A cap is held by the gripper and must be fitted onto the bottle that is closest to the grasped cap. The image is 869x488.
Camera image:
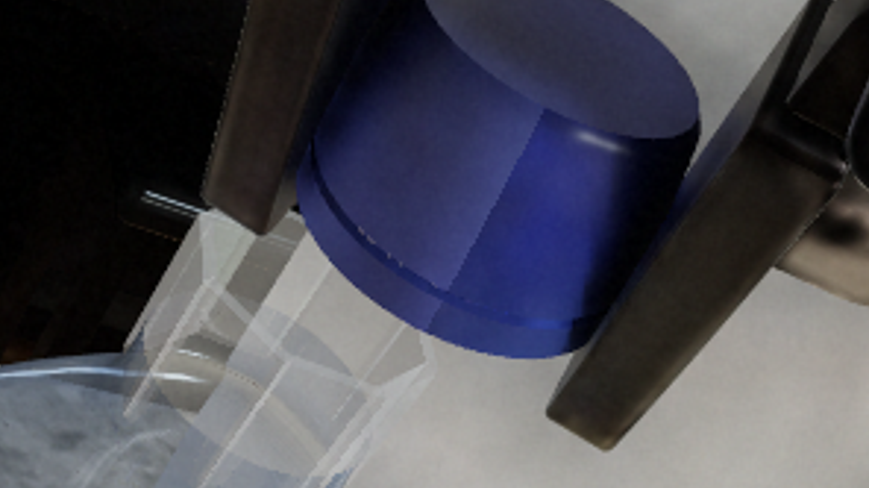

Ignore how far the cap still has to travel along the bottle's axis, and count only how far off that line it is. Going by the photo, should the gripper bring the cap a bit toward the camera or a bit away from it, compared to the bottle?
A bit toward the camera, 5.7 mm.
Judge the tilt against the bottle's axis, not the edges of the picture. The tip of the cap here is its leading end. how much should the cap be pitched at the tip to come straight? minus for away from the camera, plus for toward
+9°
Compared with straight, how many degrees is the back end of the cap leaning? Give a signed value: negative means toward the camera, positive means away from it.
-9°
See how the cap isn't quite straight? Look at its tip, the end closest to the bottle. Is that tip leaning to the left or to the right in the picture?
Right
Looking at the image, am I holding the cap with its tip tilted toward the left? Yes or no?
No
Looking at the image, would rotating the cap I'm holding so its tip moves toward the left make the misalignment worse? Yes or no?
No
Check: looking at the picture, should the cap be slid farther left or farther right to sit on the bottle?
Farther left
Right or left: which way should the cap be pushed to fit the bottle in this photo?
It should be pushed to the left.
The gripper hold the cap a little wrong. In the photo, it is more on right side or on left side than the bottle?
Right side
